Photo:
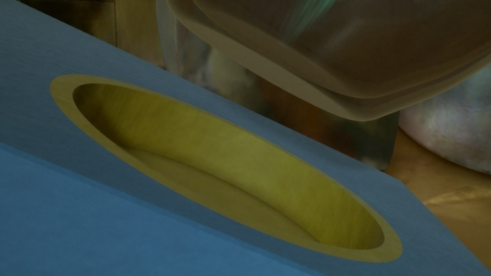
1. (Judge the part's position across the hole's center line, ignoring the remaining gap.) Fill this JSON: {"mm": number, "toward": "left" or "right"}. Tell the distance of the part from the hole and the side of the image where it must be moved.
{"mm": 3.0, "toward": "right"}
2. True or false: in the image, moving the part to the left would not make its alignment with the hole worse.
False
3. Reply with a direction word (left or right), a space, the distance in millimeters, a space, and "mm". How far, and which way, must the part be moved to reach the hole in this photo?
right 3.0 mm
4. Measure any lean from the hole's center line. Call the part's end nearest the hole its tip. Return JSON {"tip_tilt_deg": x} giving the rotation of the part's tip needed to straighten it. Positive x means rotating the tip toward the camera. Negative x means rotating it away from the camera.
{"tip_tilt_deg": -10.1}
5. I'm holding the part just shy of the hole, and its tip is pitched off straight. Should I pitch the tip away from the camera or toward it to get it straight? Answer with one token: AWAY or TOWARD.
AWAY
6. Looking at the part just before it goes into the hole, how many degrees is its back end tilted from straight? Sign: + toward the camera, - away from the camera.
-10.1°
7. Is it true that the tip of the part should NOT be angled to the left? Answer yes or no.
yes
